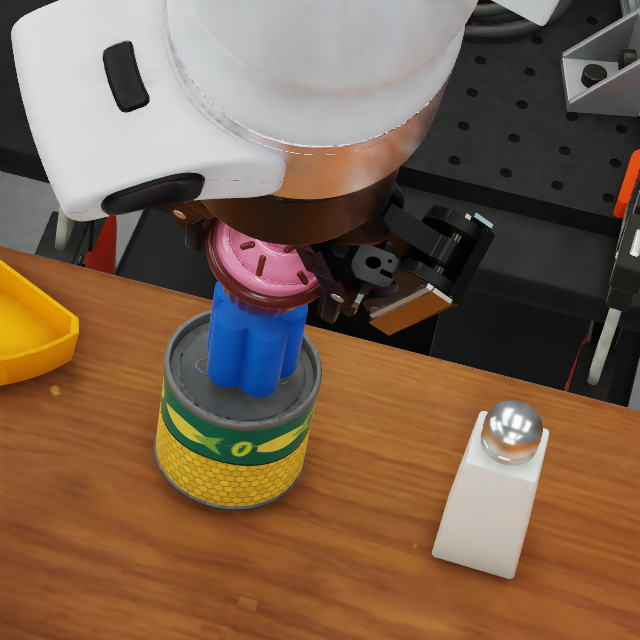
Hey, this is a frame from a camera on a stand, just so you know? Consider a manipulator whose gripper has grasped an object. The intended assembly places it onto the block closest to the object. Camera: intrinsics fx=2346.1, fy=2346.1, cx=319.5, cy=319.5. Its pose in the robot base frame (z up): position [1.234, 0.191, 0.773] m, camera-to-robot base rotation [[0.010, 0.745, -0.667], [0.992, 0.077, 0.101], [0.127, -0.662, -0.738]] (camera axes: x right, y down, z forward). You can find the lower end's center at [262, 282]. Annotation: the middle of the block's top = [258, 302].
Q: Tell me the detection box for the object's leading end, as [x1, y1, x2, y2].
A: [220, 246, 304, 319]
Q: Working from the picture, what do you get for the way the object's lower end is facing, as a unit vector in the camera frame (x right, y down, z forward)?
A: [-0.18, 0.49, 0.85]
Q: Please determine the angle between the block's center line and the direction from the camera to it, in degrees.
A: 43 degrees
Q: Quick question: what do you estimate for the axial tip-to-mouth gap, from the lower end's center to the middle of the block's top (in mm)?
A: 11.8 mm
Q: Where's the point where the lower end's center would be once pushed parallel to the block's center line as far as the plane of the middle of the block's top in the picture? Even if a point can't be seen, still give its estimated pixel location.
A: [259, 302]
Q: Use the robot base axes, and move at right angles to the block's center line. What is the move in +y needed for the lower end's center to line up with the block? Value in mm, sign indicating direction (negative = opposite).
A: -0.3
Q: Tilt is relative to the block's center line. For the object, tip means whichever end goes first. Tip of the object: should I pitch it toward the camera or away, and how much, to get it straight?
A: Toward, 12°
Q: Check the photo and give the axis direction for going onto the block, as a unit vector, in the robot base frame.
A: [0.00, 0.00, -1.00]
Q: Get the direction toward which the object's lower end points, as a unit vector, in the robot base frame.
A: [-0.21, -0.05, -0.98]
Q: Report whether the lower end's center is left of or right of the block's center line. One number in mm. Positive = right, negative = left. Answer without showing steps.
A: +0.3
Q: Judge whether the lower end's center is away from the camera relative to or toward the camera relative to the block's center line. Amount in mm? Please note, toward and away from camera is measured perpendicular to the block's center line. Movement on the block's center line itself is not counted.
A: 0.0 mm
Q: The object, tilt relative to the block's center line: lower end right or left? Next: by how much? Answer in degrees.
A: left, 4 degrees
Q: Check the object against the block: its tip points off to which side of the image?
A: Left
